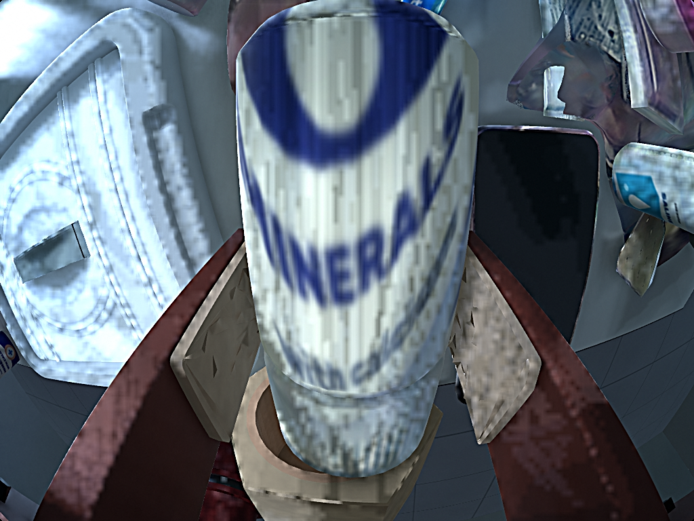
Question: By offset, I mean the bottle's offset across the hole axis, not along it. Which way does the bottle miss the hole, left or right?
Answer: right
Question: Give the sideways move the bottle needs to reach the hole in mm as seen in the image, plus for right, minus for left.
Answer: -7.2 mm
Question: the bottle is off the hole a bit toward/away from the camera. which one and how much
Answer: toward, 3.6 mm
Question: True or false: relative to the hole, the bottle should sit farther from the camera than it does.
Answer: True
